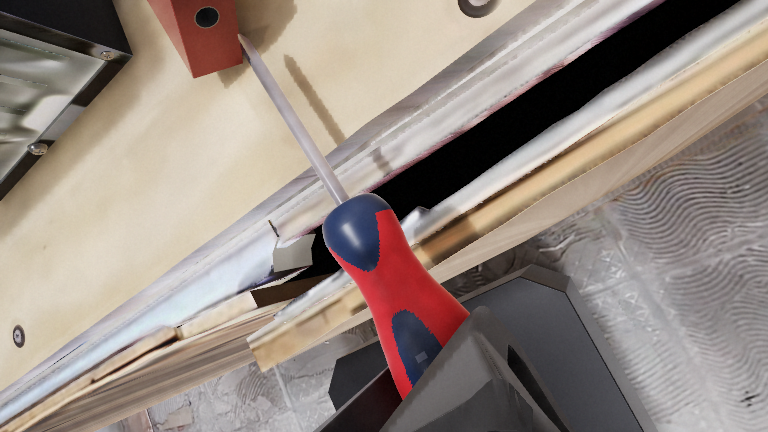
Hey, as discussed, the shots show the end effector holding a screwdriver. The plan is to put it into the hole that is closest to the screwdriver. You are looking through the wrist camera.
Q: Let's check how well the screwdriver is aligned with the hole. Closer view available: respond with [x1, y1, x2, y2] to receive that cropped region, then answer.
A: [150, 0, 270, 120]
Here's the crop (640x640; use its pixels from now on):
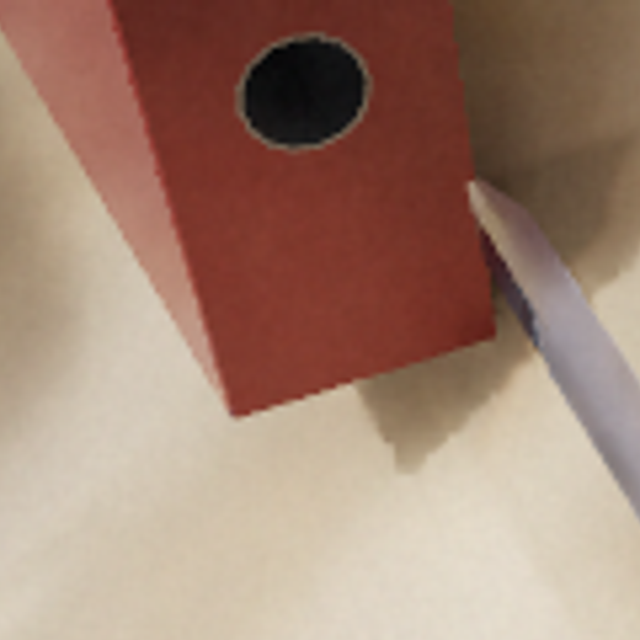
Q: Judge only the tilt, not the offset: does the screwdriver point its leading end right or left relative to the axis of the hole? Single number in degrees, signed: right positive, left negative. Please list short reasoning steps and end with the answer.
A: Leading end at [473, 184]
20 mm back along its center line: [617, 414]
If it were straight, that would be at [621, 411]
The difference has a component of 5.4 px left
At about 16.34 px/mm, that's 5.4 / 16.34 = 0.3 mm
Its back end leans asin(0.3 / 20) = 1° that way, so its leading end points right
=> 1
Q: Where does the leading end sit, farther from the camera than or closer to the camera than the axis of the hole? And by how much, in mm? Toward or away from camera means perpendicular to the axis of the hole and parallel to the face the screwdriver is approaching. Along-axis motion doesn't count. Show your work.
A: Leading end at [473, 184], hole at [305, 93]
Gap along the axis ≈ 8.9 mm
Pushed straight in, it lands at [410, 88]
Its miss has a component of 48.1 px farther from the camera
Scale that way ≈ 13.13 px/mm
Offset = 48.1 / 13.13 = 3.7 mm
=> farther, 3.7 mm
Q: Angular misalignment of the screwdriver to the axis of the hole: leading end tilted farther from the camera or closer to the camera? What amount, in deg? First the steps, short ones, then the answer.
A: If it were straight, the screwdriver would be seen about 47° from end-on
It's seen about 47° from end-on
Its back end leans 47 - 47 = 0°
=> 0 degrees
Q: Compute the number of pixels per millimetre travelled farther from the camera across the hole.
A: 13.5
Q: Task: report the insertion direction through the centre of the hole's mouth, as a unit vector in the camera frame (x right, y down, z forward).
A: [-0.54, -0.80, 0.25]
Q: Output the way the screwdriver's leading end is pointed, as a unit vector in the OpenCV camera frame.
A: [-0.53, -0.81, 0.25]
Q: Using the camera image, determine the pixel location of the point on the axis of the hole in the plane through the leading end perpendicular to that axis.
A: [368, 192]
